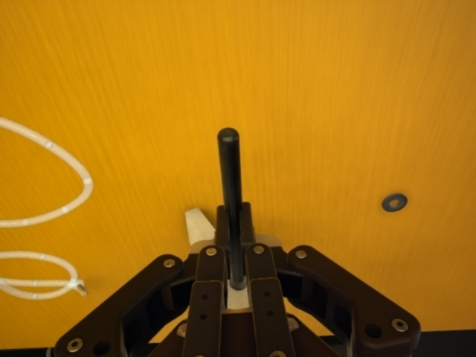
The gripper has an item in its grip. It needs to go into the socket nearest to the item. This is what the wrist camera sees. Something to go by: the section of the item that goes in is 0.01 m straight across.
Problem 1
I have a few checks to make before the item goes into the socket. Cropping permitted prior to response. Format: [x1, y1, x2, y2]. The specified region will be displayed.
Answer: [190, 230, 290, 330]
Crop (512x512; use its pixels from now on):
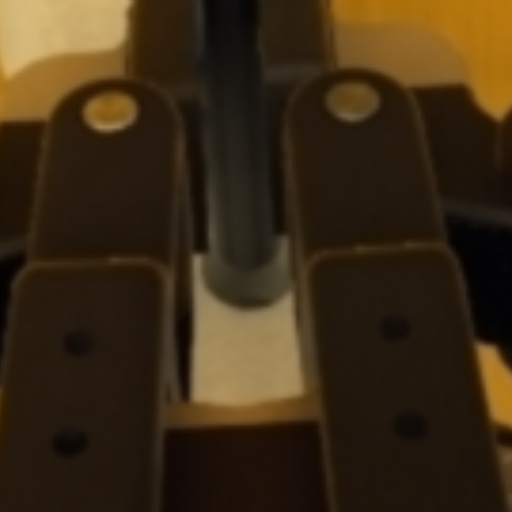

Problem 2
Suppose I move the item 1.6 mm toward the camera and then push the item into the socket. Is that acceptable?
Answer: No. Swing the item's back end 4° away from the camera, pivoting on its leading end. Then make that move, and slide it straight in.

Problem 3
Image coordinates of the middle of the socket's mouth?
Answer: (249, 266)

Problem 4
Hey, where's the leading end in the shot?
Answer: (248, 246)

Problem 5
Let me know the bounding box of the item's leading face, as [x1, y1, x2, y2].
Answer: [213, 215, 283, 277]

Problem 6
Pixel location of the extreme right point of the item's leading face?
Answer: (283, 244)

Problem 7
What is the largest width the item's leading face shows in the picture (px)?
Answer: 70 px

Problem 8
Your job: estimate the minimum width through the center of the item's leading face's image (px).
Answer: 61 px

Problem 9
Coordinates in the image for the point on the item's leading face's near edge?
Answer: (249, 277)

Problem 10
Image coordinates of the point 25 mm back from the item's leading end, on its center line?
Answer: (240, 138)

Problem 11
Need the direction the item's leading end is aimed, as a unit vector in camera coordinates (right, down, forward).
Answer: [0.04, 0.71, 0.70]

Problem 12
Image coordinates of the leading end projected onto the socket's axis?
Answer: (249, 256)

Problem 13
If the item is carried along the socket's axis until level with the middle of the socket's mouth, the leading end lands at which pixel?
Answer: (248, 255)

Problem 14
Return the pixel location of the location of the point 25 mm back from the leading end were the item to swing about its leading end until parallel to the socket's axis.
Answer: (244, 127)
